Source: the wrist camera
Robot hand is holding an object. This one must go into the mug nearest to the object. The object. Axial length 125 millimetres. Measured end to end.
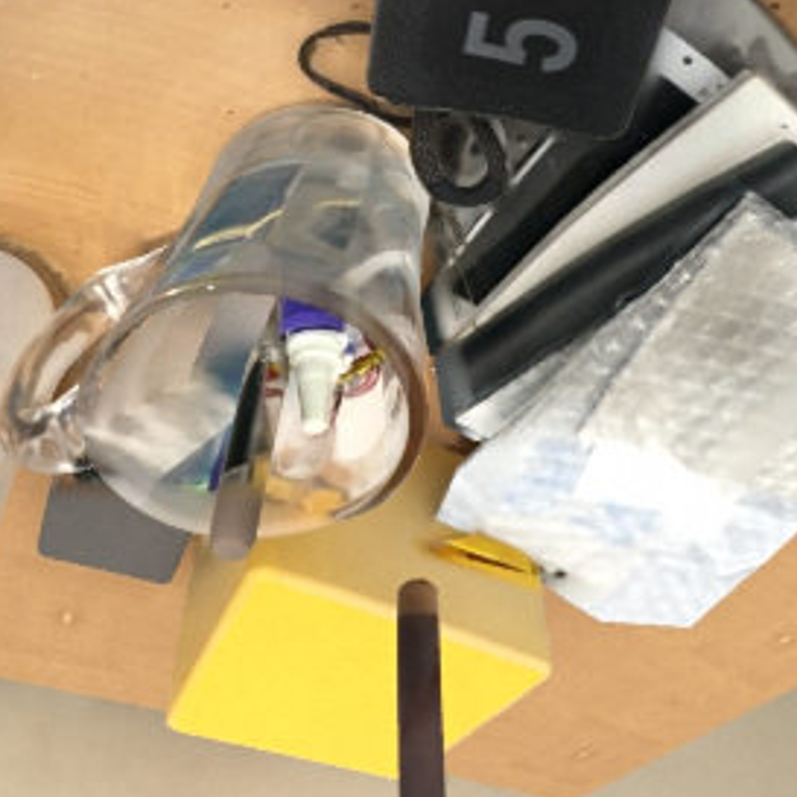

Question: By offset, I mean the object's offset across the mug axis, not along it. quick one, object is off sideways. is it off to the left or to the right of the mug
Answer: to the right

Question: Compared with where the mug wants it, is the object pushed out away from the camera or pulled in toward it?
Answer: Pushed out
